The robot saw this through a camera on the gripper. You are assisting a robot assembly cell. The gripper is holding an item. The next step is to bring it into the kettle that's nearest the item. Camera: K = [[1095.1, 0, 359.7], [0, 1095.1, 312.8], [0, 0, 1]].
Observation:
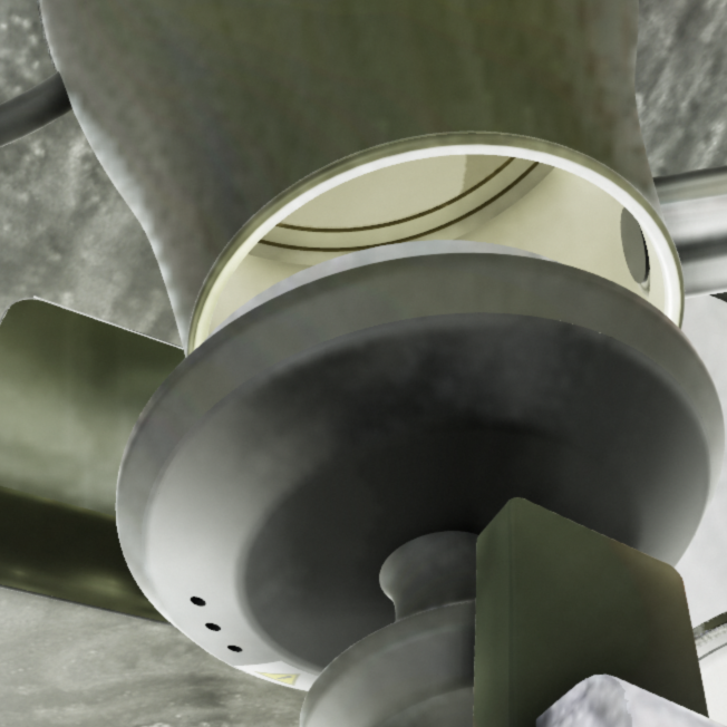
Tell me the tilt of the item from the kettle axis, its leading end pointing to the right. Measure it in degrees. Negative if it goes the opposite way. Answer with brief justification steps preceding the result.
Leading end at (411, 438)
30 mm back along its center line: (451, 619)
If it were straight, that would be at (452, 620)
The difference has a component of 0.8 px to the left
At about 8.39 px/mm, that's 0.8 / 8.39 = 0.1 mm
Its tail end leans asin(0.1 / 30) = 0° that way
=> 0
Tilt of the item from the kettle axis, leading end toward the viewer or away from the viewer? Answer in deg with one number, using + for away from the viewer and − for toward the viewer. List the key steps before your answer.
If it were straight, the item would be seen about 47° from end-on
It's seen about 47° from end-on
Its tail end leans 47 - 47 = 0°
=> 0
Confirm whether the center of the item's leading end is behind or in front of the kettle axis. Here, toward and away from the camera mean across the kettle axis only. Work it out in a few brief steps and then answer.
Leading end at (411, 438), kettle at (440, 357)
Gap along the axis ≈ 24.2 mm
Pushed straight in, it lands at (385, 327)
Its miss has a component of 42.5 px toward the viewer
Scale that way ≈ 4.63 px/mm
Offset = 42.5 / 4.63 = 9.2 mm
=> in front
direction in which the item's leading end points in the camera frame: [-0.12, -0.63, 0.77]
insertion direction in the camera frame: [-0.13, -0.63, 0.76]
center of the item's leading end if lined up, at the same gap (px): (471, 468)
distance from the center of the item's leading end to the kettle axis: 11.7 mm
